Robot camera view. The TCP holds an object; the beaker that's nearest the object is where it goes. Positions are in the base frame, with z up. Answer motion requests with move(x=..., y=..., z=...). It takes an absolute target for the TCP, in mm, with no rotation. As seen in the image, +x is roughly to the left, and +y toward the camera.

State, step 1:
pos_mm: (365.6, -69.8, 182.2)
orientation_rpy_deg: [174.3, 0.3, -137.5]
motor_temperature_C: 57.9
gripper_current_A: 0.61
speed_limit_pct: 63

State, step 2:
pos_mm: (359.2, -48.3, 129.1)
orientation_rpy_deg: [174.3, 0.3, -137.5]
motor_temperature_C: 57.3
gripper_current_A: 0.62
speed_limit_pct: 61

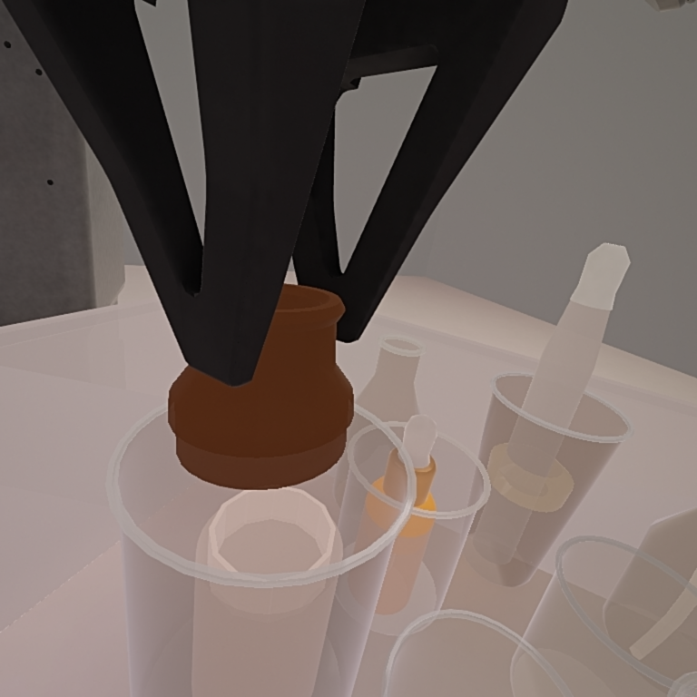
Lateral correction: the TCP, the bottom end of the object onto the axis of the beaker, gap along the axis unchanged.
move(x=356.3, y=-51.2, z=129.1)

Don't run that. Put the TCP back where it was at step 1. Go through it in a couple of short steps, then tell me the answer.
Now at (359.2, -48.3, 129.1)
Move by (6.4, -21.5, 53.1)
x: 359.2 + 6.4 = 365.6
y: -48.3 - 21.5 = -69.8
z: 129.1 + 53.1 = 182.2
Answer: move(x=365.6, y=-69.8, z=182.2)
